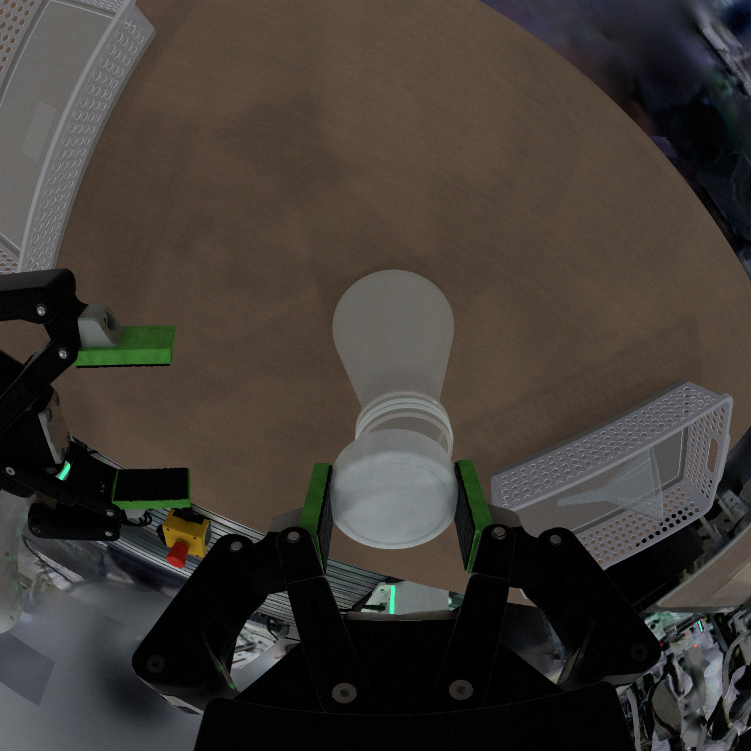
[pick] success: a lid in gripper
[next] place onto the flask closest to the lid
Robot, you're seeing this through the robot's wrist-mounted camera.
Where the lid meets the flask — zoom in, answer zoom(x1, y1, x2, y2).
zoom(290, 350, 510, 570)
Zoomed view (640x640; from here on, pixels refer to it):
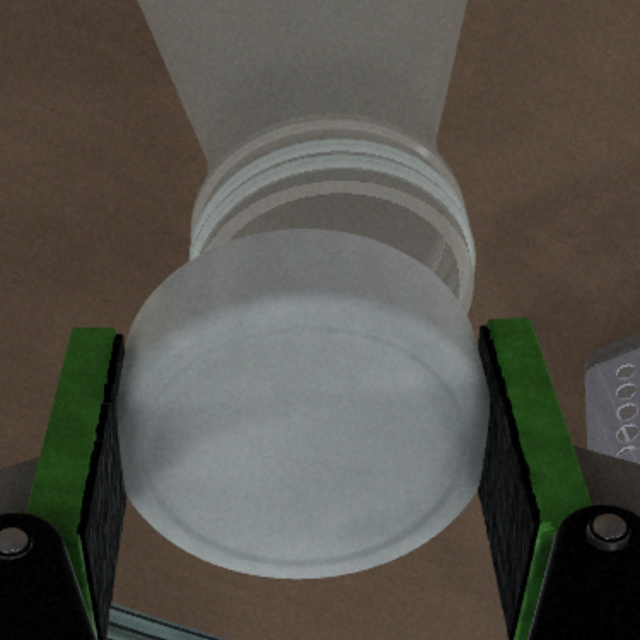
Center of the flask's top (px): [336, 297]
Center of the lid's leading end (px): [300, 377]
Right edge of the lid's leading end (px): [477, 363]
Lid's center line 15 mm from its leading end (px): [302, 441]
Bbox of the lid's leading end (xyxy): [122, 225, 476, 502]
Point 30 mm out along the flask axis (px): [348, 434]
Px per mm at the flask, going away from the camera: 4.7
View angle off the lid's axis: 38°
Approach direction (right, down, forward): [0.01, -0.48, 0.88]
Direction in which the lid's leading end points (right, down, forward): [0.01, -0.38, 0.92]
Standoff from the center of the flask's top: 14 mm
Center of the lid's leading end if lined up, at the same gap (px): [341, 359]
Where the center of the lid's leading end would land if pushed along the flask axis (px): [297, 315]

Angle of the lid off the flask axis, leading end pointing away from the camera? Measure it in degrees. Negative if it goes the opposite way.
6

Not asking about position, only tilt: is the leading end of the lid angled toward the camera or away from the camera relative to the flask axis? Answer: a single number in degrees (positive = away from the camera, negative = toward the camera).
6

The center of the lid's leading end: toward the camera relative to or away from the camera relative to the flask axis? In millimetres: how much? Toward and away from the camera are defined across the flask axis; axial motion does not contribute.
Away, 3 mm

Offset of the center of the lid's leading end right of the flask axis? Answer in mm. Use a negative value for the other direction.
-6

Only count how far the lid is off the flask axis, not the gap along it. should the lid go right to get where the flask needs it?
yes
